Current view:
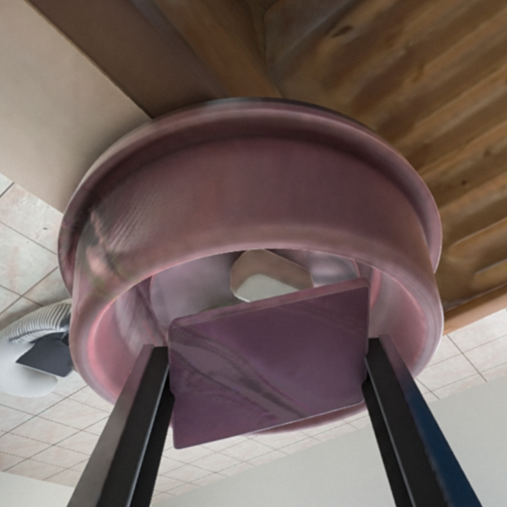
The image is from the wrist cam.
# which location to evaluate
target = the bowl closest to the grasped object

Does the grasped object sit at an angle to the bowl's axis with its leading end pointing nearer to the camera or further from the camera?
further
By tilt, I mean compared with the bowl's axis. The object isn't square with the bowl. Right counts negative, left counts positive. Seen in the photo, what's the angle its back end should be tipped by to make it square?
-3°
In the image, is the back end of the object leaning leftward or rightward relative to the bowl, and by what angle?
Leftward, 3°
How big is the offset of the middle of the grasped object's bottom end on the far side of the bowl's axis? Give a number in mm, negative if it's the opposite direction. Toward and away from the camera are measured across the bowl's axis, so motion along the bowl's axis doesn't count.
-20.3
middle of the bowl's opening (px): (261, 365)
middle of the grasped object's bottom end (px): (262, 363)
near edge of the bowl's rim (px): (251, 248)
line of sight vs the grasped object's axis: 50°
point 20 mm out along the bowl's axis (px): (264, 411)
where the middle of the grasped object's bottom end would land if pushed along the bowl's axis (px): (260, 340)
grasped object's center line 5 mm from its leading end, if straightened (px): (263, 375)
